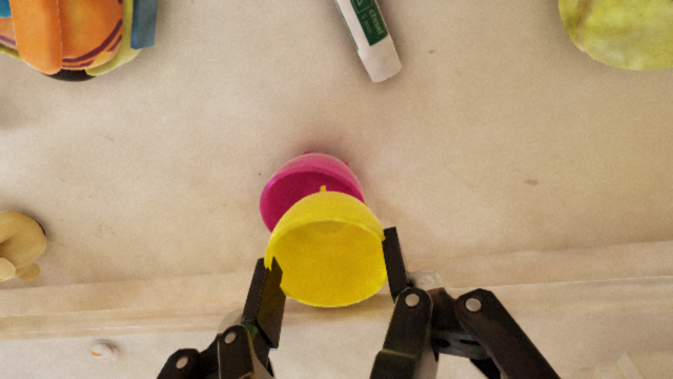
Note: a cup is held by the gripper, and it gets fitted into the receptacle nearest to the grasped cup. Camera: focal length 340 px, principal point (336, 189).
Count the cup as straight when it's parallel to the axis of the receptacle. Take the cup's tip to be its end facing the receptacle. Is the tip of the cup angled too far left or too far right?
Too far left
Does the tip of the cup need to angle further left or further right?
Further right
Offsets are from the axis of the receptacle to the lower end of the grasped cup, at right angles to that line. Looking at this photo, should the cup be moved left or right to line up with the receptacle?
It should be moved left.
